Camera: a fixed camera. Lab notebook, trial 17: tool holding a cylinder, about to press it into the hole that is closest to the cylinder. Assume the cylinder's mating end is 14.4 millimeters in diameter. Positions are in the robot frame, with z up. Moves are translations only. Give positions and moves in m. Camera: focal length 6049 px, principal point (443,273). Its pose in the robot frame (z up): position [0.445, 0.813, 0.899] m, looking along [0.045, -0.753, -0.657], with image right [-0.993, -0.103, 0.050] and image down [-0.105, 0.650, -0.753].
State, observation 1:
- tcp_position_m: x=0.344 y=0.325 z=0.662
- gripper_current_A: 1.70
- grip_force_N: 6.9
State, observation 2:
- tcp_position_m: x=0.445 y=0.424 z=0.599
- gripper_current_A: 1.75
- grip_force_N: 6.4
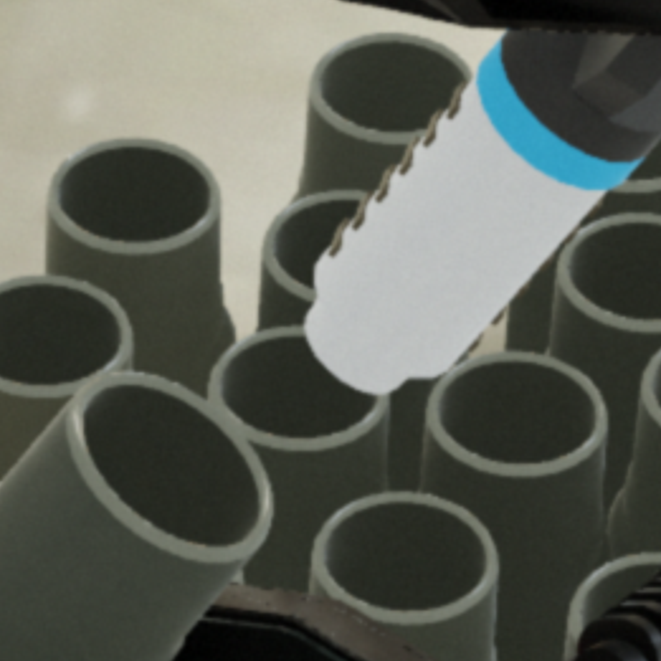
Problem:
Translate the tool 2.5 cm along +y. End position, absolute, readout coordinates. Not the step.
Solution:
x=0.445 y=0.449 z=0.599
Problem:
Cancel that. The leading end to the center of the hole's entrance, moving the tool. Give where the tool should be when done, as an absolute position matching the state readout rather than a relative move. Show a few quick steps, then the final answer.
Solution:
Now at x=0.445 y=0.424 z=0.599
Move by x=0.015 y=0.001 z=-0.015
x: 0.445 + 0.015 = 0.460
y: 0.424 + 0.001 = 0.425
z: 0.599 - 0.015 = 0.584
Final answer: x=0.460 y=0.425 z=0.584
